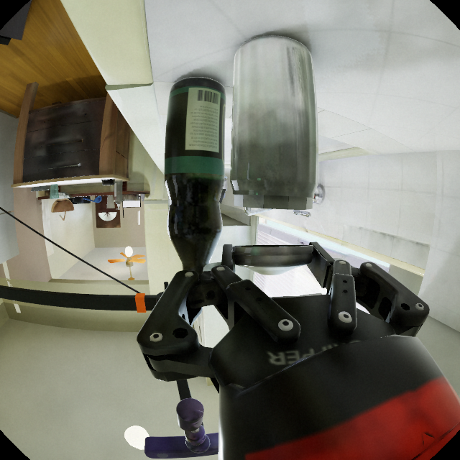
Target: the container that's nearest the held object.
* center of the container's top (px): (272, 206)
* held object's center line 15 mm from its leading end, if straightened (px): (269, 263)
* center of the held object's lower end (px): (271, 245)
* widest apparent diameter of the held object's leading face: 84 px
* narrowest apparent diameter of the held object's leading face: 2 px
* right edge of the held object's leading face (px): (312, 245)
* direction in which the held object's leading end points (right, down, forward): [-0.01, -1.00, 0.05]
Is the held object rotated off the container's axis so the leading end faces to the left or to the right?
left
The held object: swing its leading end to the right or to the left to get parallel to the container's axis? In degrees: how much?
5° right
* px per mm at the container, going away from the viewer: 0.1
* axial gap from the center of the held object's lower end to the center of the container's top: 31.3 mm
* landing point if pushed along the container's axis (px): (273, 206)
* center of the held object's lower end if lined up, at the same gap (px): (270, 245)
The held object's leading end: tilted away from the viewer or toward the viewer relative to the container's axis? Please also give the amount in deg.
13° away
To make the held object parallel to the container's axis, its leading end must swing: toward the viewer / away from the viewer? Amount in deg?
13° toward
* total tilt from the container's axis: 14°
